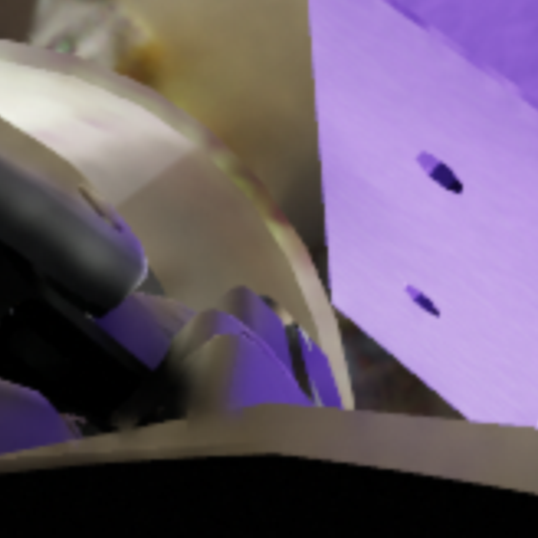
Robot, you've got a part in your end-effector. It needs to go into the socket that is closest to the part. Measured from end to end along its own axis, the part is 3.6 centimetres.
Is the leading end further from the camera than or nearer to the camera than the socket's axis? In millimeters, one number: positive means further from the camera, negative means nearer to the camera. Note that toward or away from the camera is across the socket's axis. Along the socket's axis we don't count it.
1.8
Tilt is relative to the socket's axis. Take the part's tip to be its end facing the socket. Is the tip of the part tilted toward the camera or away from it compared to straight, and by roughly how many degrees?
Away from the camera, 8°
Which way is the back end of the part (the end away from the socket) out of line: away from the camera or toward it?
Toward it
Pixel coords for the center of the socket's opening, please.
(438, 172)
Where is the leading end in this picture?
(275, 310)
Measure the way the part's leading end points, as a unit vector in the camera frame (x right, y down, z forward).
[0.63, -0.64, 0.43]
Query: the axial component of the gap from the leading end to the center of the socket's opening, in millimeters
26.5 mm
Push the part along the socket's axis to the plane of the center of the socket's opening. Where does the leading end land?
(413, 156)
